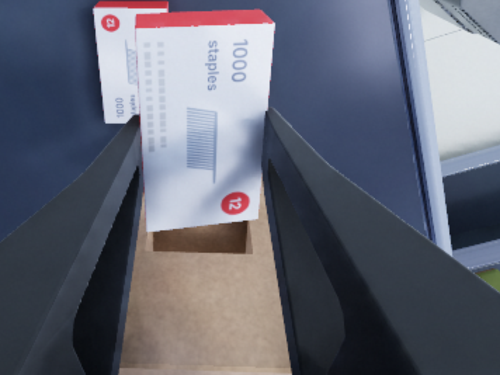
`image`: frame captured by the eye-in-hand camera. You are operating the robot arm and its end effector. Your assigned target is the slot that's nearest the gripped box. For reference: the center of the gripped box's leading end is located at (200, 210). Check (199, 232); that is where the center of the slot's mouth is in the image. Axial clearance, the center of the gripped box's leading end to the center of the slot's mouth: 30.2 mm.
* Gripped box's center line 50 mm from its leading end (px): (202, 75)
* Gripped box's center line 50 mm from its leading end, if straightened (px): (203, 76)
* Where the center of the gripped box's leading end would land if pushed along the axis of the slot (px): (199, 273)
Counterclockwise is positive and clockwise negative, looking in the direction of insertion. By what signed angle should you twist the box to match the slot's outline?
-10°
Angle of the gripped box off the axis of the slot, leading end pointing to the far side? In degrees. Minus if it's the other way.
-1
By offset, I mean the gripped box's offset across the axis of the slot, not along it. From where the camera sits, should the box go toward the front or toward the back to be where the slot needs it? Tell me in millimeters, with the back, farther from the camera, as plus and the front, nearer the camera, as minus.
+17.7 mm
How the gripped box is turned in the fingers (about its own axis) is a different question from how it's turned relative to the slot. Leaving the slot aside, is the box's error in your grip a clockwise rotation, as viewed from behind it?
No
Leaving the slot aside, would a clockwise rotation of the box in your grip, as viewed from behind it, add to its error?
No
